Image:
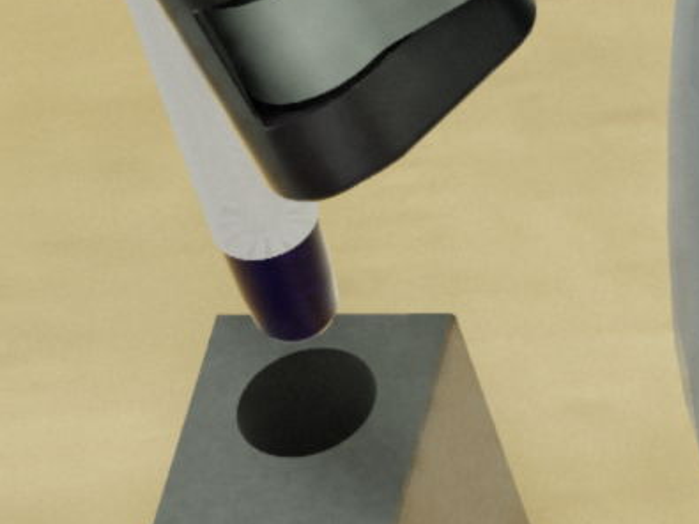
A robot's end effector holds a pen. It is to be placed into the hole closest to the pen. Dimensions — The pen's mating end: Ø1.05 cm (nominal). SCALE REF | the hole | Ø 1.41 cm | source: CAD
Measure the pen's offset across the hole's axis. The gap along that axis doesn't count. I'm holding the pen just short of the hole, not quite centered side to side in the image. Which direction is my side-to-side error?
Rightward.
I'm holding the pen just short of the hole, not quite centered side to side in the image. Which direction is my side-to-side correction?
Leftward.
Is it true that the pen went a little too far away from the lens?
No
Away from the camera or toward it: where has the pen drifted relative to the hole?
Toward it
